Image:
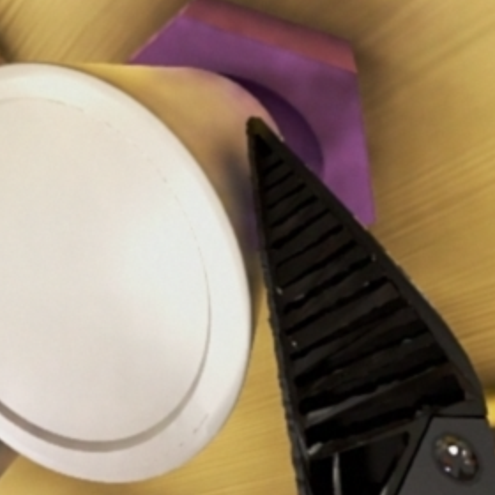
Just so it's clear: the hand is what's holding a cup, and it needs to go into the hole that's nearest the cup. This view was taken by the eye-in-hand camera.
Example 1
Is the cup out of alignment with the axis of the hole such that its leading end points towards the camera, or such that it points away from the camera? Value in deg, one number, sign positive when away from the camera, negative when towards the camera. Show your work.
Leading end at [187, 166]
50 mm back along its center line: [131, 209]
If it were straight, that would be at [148, 264]
The difference has a component of 36.2 px towards the camera
At about 2.47 px/mm, that's 36.2 / 2.47 = 14.7 mm
Its rear end leans asin(14.7 / 50) = 17° that way, so its leading end points away from the camera
Answer: 17
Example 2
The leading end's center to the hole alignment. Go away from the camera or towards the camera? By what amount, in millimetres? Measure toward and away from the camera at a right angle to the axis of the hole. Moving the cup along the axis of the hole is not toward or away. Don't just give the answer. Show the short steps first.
Leading end at [187, 166], hole at [219, 162]
Gap along the axis ≈ 13.3 mm
Pushed straight in, it lands at [194, 147]
Its miss has a component of 4.8 px towards the camera
Scale that way ≈ 2.0 px/mm
Offset = 4.8 / 2.0 = 2.4 mm
Answer: 2.4 mm away
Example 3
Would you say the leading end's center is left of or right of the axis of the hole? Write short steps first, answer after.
Leading end at [187, 166], hole at [219, 162]
Gap along the axis ≈ 13.3 mm
Pushed straight in, it lands at [194, 147]
Its miss has a component of 28.1 px left
Scale that way ≈ 2.49 px/mm
Offset = 28.1 / 2.49 = 11.3 mm
Answer: left
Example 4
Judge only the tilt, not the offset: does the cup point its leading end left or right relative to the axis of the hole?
right
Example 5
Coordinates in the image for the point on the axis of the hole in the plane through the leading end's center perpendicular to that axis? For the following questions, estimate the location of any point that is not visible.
[213, 181]
